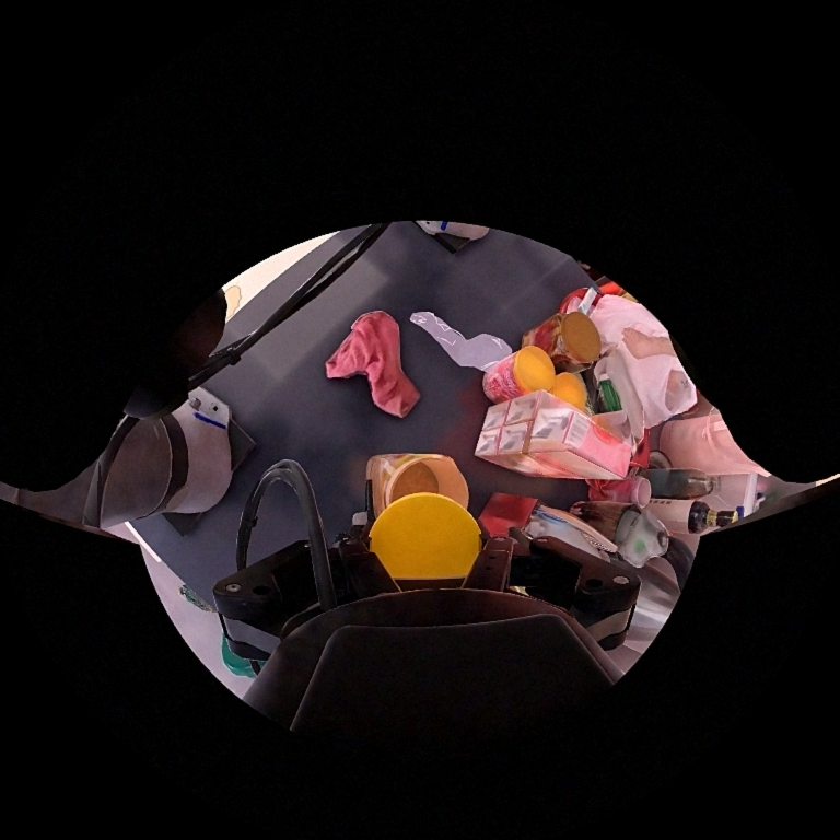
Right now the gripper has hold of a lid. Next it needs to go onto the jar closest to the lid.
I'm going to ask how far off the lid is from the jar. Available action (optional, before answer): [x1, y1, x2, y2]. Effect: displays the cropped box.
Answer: [280, 420, 540, 680]
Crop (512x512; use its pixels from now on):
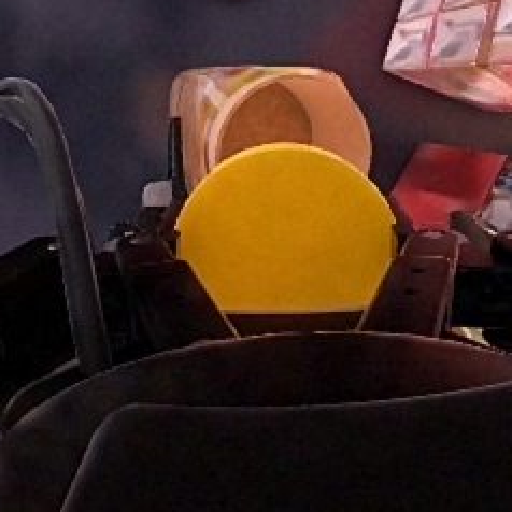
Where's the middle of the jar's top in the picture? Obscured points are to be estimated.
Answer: (296, 155)
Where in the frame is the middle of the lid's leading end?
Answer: (284, 246)
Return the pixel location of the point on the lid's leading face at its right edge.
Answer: (389, 242)
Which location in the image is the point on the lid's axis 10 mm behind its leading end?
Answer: (285, 255)
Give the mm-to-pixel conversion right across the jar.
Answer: 2.9
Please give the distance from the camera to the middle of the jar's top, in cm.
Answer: 19.6 cm
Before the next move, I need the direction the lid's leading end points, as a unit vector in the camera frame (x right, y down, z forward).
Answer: [-0.01, 0.16, 0.99]
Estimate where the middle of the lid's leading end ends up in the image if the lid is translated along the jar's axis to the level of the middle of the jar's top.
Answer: (258, 222)
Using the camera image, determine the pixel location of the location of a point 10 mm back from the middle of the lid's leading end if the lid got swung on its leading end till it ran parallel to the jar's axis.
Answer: (296, 256)
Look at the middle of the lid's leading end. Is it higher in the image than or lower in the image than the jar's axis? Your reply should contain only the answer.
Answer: Lower
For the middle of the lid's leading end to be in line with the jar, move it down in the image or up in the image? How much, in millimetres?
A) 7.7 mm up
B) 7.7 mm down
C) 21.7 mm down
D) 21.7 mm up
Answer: D
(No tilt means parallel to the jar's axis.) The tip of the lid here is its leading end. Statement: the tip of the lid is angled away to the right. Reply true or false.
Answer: true
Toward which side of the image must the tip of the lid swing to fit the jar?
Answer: Left
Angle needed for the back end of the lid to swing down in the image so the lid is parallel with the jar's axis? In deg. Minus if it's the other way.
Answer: 2
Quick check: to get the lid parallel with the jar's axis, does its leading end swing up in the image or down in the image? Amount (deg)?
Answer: 2 degrees up
